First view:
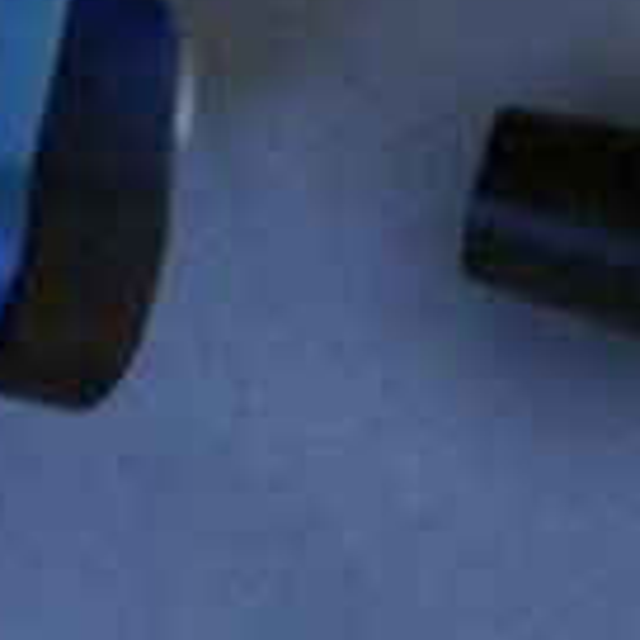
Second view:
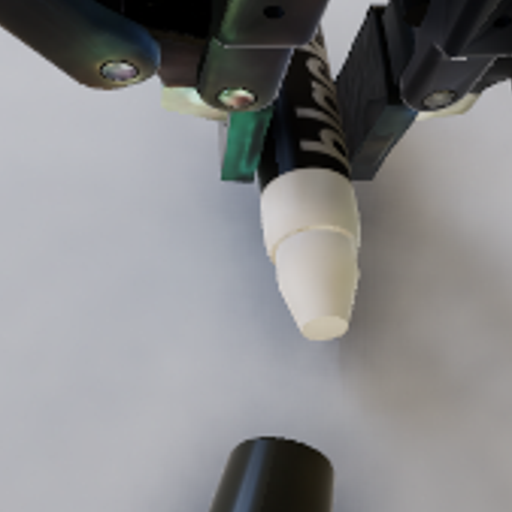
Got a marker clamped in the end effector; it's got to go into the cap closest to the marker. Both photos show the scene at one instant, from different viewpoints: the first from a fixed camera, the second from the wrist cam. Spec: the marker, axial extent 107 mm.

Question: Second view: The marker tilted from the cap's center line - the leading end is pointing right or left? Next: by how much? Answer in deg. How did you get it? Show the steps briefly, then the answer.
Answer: Leading end at (324, 328)
50 mm back along its center line: (295, 120)
If it were straight, that would be at (351, 154)
The difference has a component of 58.7 px left
At about 4.72 px/mm, that's 58.7 / 4.72 = 12.4 mm
Its rear end leans asin(12.4 / 50) = 14° that way, so its leading end points right
Answer: right, 14°

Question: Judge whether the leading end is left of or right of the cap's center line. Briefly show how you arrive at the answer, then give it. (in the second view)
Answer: Leading end at (324, 328), cap at (281, 466)
Gap along the axis ≈ 28.0 mm
Pushed straight in, it lands at (299, 468)
Its miss has a component of 17.7 px right
Scale that way ≈ 6.7 px/mm
Offset = 17.7 / 6.7 = 2.6 mm
Answer: right

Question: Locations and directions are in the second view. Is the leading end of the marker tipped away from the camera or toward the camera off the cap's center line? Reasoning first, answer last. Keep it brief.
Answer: Leading end at (324, 328)
50 mm back along its center line: (295, 120)
If it were straight, that would be at (351, 154)
The difference has a component of 32.6 px toward the camera
At about 3.81 px/mm, that's 32.6 / 3.81 = 8.6 mm
Its rear end leans asin(8.6 / 50) = 10° that way, so its leading end points away from the camera
Answer: away
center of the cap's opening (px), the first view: (481, 192)
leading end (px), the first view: (191, 93)
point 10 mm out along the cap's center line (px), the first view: (374, 166)
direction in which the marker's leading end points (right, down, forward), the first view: [0.99, 0.07, 0.15]
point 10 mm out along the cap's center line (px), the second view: (292, 412)
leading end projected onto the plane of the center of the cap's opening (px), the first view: (489, 164)

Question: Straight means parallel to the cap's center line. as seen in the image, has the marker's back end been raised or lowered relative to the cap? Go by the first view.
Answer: it's been lowered.

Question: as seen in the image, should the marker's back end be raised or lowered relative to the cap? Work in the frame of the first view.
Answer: it should be raised.

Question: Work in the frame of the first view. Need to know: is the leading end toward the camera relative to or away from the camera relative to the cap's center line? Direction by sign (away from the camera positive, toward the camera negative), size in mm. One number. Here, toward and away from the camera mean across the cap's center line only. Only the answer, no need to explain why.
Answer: 0.9

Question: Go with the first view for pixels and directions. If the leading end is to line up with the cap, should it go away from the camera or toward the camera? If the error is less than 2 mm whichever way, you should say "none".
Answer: none

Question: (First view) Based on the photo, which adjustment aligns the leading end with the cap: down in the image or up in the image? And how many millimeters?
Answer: down, 2.5 mm

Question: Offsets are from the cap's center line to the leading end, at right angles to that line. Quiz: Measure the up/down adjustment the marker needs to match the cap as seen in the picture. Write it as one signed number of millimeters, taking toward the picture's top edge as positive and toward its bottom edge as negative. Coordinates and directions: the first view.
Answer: -2.5 mm
